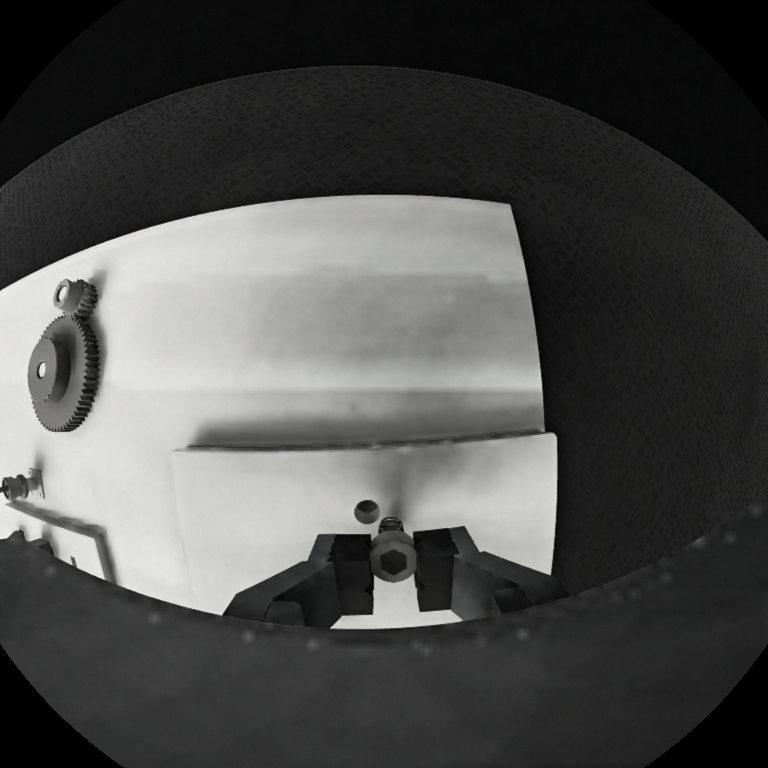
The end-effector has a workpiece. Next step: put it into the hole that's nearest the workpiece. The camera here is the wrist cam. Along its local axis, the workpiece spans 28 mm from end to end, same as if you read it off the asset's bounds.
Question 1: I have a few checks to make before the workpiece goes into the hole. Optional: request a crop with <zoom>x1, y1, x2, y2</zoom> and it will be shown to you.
<zoom>320, 460, 450, 590</zoom>
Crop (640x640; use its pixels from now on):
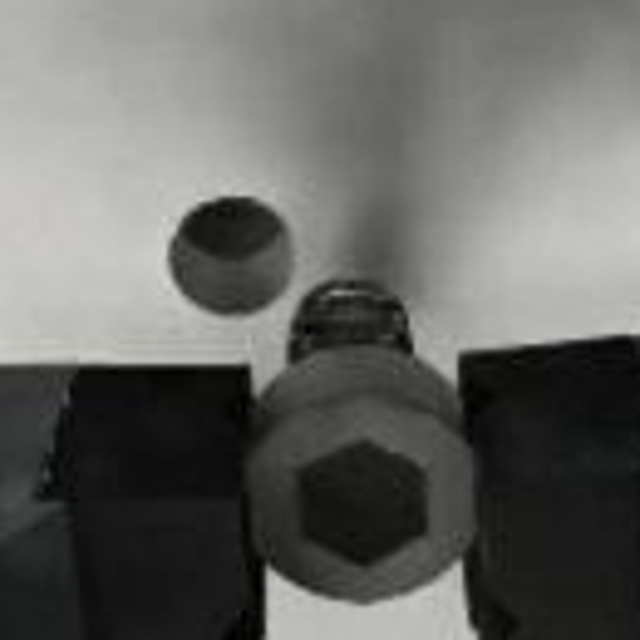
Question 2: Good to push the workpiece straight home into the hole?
Not yet. Tilt the workpiece's tail end 3.1 degrees right, pivoting on its leading end. Move the workpiece 7.2 mm left and 5.2 mm closer to the camera. Then slide it straight in.
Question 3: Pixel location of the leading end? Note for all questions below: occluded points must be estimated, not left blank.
(348, 330)
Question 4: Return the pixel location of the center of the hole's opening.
(233, 256)
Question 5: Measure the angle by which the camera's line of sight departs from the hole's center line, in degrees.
17.3 degrees
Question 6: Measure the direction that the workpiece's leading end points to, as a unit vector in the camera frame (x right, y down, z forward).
[-0.01, 0.11, 0.99]
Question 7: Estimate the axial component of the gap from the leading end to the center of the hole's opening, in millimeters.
4.3 mm
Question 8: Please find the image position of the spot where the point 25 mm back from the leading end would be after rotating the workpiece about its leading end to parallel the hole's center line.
(386, 481)
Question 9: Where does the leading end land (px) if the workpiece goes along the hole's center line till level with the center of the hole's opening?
(343, 310)
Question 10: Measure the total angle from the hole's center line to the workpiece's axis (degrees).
3.2 degrees
